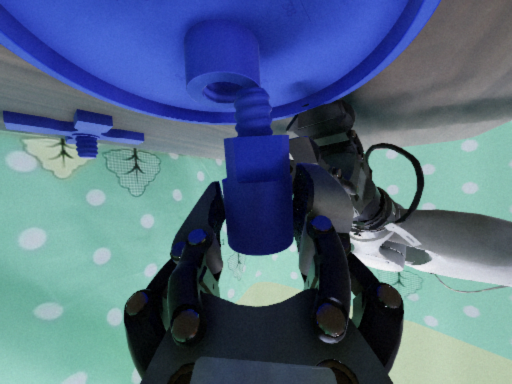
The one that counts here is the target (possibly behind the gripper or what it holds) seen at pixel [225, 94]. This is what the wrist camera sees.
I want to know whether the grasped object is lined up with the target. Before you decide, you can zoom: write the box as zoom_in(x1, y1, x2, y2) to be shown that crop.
zoom_in(110, 0, 350, 240)
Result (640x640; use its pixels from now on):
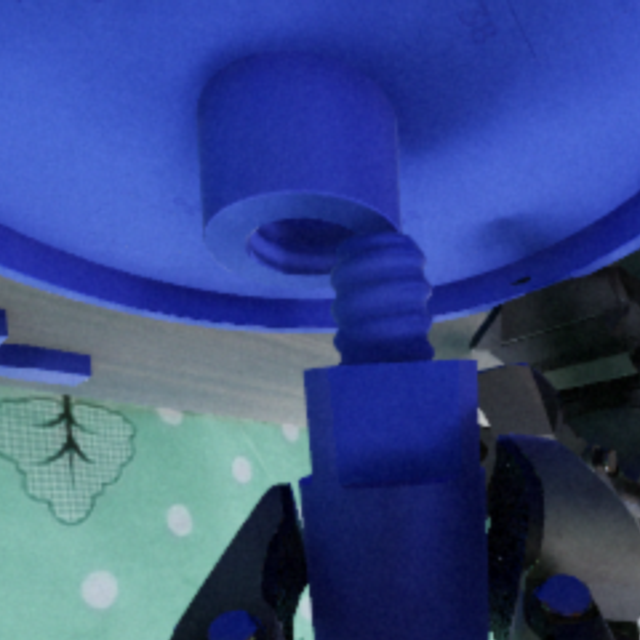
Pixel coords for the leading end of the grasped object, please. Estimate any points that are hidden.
(377, 244)
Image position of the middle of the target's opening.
(307, 250)
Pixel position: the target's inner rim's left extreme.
(248, 251)
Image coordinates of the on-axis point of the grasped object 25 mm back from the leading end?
(384, 365)
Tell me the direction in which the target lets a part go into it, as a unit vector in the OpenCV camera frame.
[-0.05, -1.00, -0.03]
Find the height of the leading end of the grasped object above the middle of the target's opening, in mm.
2.1
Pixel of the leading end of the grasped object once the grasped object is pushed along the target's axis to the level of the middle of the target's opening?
(376, 234)
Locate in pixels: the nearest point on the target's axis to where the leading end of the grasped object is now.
(307, 260)
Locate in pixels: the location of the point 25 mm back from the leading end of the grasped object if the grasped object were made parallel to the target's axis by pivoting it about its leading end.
(382, 361)
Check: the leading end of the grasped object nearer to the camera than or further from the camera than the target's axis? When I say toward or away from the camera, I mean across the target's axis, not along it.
Nearer
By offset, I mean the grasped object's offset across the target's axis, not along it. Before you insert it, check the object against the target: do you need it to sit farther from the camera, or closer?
Farther
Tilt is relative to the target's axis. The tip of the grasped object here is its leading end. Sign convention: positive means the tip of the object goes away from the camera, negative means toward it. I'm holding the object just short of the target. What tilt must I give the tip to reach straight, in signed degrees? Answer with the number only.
10
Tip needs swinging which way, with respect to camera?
Away from the camera.
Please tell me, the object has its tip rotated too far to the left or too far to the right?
Too far to the left.
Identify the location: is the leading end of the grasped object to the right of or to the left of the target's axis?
Right
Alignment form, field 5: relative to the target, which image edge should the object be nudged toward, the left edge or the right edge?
Left edge
